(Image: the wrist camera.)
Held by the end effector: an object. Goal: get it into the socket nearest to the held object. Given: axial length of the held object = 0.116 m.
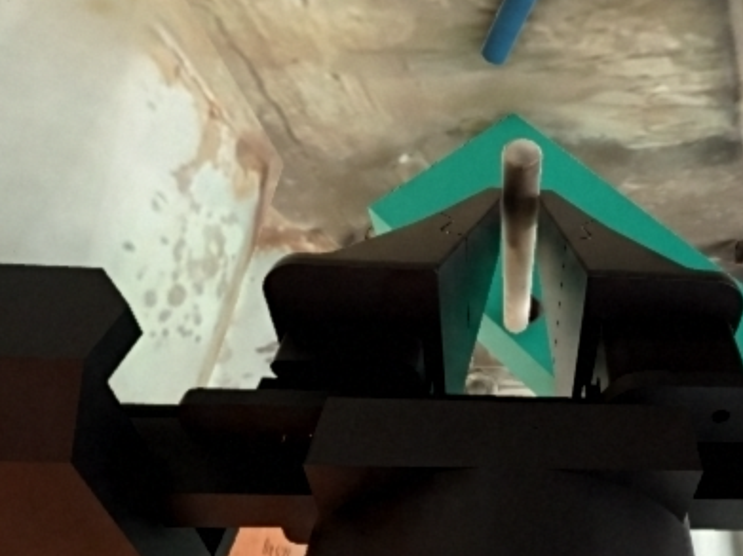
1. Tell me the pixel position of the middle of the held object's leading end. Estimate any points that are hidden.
(515, 322)

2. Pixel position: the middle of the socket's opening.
(525, 309)

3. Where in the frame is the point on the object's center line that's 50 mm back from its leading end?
(517, 269)

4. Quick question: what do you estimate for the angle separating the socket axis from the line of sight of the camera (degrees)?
28 degrees

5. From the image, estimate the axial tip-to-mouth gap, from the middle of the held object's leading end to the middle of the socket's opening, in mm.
5.6 mm

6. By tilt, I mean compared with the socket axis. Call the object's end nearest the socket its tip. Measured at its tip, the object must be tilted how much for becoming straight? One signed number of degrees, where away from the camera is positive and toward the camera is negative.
-5°

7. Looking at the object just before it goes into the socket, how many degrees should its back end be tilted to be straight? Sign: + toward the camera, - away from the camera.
-5°

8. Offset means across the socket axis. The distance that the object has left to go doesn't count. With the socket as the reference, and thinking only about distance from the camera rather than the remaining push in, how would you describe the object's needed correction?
Further from the camera

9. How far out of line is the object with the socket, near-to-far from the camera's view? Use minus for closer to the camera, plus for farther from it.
-9.9 mm

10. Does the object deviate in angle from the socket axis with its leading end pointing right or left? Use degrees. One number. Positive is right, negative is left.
0
